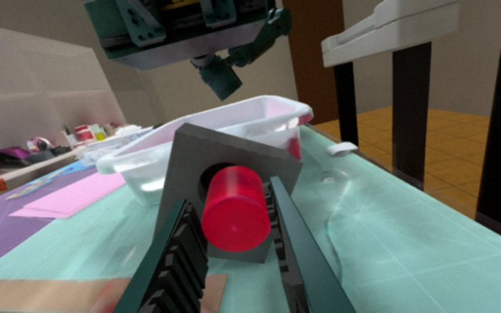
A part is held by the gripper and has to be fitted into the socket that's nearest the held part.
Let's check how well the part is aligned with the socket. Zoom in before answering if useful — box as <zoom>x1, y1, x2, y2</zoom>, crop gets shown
<zoom>180, 140, 300, 260</zoom>
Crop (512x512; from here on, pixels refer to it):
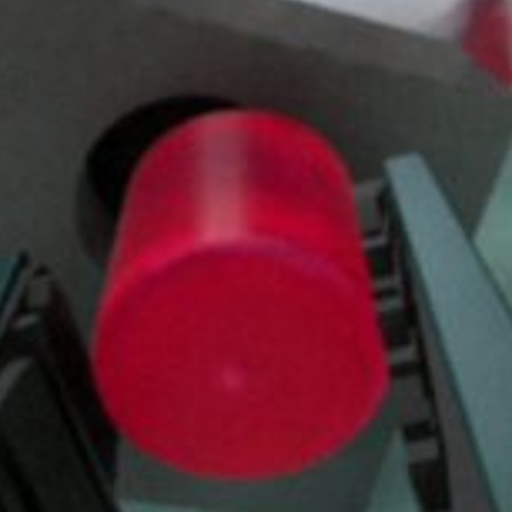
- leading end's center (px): (239, 210)
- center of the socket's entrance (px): (189, 202)
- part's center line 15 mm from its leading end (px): (239, 285)
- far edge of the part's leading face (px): (249, 303)
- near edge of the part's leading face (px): (229, 107)
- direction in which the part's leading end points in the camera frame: [-0.07, -0.39, 0.92]
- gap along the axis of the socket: 8.1 mm
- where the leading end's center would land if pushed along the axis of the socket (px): (235, 183)
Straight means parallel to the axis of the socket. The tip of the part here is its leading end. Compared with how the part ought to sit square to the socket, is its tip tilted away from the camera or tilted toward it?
Toward it
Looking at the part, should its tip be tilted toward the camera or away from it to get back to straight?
away
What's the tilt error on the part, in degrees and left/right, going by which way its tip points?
5.0° right
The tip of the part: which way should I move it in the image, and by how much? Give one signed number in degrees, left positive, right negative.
5.0°
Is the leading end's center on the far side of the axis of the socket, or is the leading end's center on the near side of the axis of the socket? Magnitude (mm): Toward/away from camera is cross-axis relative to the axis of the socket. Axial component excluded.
2.0 mm to the near side
